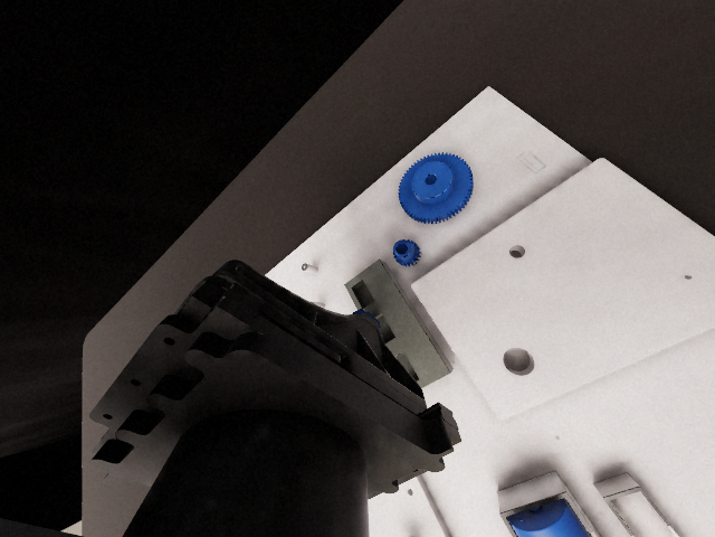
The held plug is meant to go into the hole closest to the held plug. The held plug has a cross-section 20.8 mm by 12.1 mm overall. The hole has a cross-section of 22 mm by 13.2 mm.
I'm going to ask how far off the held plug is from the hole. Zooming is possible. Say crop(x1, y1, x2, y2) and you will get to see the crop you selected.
crop(320, 240, 440, 360)
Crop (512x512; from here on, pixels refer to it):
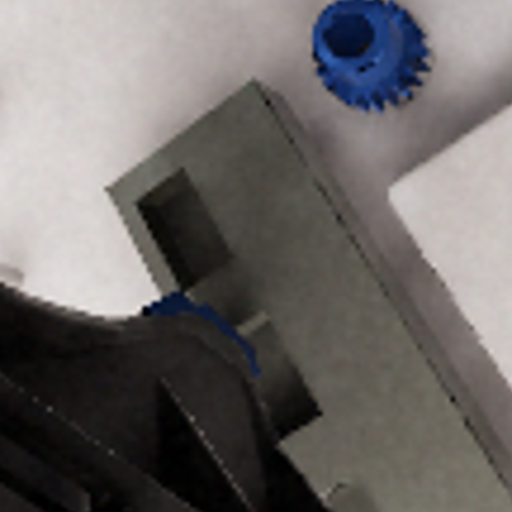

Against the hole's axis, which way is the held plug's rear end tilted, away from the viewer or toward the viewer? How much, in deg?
Unclear from this view: somewhere between 19 degrees toward and 10 degrees away. A closer look or another angle would help.

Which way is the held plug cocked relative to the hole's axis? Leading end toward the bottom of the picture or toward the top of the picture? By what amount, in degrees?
Can't tell exactly from this view: probably between 29 degrees up and 0 degrees. A closer look or another angle would help.

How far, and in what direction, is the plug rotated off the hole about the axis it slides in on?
14 degrees counterclockwise

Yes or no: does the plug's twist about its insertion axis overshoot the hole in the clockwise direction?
No

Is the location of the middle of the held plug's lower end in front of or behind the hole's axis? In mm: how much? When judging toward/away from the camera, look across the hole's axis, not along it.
6.6 mm behind

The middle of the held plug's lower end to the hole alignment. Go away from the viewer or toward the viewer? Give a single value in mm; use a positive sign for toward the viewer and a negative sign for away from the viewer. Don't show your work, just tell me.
6.6

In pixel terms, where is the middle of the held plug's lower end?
(218, 340)

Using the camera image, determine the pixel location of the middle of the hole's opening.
(264, 379)

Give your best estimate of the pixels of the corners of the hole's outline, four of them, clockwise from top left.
(210, 345), (264, 309), (323, 414), (265, 450)

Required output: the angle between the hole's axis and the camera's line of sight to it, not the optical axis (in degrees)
21

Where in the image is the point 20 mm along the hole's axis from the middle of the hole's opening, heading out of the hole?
(224, 382)

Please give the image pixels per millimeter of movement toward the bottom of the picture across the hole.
5.5

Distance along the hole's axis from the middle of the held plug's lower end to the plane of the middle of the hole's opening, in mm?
Hard to tell from this far: about 0 to 15 mm. A closer look would help.

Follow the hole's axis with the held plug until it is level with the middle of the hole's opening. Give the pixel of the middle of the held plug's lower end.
(230, 340)

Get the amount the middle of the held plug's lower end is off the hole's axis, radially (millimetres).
10.0

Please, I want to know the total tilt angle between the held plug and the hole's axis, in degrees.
13
